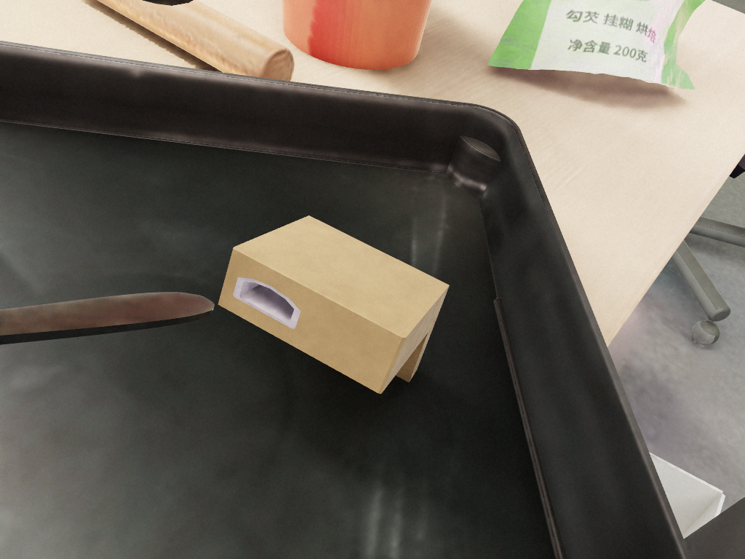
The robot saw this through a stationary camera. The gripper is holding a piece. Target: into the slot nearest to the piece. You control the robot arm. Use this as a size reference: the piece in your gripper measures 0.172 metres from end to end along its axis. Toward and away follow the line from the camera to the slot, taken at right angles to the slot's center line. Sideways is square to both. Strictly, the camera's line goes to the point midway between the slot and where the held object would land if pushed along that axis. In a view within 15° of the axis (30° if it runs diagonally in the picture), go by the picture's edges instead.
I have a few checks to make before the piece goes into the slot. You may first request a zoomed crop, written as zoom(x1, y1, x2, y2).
zoom(30, 140, 350, 460)
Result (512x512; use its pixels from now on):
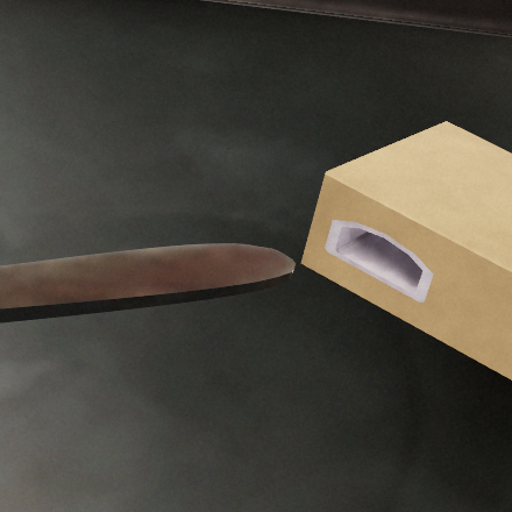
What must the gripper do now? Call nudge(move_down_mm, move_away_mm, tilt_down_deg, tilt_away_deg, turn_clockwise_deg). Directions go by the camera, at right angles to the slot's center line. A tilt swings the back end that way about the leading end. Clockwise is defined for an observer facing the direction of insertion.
nudge(6.8, -7.9, 11, 14, 0)
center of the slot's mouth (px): (379, 255)
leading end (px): (280, 259)
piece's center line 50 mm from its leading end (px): (11, 286)
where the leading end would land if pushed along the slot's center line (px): (321, 237)
